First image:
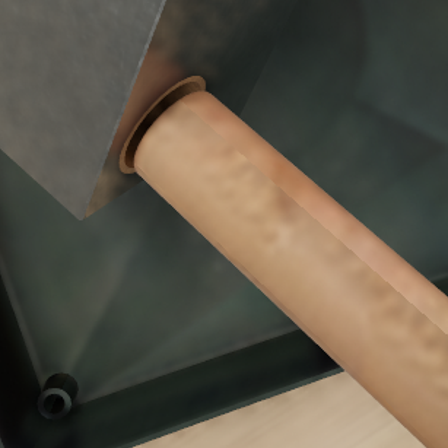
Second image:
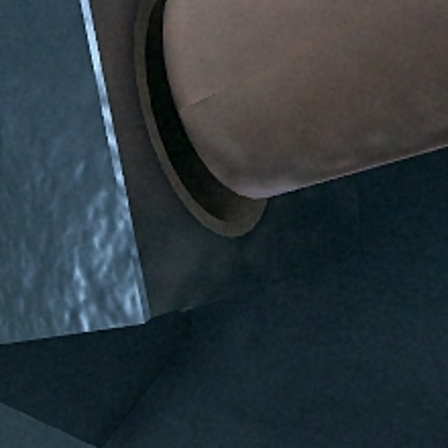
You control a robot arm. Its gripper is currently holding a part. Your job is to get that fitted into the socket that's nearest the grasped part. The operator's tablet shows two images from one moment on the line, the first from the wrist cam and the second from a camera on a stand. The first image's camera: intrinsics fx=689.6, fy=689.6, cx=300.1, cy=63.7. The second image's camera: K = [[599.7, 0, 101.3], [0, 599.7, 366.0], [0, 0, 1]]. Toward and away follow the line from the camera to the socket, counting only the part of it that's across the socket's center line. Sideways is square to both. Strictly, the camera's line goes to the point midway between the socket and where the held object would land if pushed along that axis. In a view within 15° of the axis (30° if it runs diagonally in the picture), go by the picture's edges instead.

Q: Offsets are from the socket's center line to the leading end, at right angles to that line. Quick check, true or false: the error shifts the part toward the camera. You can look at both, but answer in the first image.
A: True
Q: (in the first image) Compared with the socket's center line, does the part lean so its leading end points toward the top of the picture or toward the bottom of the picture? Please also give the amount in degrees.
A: 2.4° up
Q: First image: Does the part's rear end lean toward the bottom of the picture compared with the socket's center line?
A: Yes
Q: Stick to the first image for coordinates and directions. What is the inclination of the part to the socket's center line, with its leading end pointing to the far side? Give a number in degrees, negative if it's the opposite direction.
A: +3.1
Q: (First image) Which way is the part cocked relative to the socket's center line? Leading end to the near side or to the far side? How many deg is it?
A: 3.1° to the far side
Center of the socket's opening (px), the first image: (164, 125)
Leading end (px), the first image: (172, 130)
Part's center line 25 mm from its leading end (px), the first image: (239, 191)
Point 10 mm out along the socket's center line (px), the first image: (191, 147)
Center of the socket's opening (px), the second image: (214, 108)
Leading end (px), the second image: (231, 84)
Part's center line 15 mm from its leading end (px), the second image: (354, 28)
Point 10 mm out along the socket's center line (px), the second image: (288, 78)
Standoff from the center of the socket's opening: 4 mm
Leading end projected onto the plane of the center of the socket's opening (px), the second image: (206, 95)
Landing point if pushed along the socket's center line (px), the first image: (162, 122)
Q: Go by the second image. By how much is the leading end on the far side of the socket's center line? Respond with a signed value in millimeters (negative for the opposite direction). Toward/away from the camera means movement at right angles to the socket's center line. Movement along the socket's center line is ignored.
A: -1
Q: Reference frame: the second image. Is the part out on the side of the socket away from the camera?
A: No
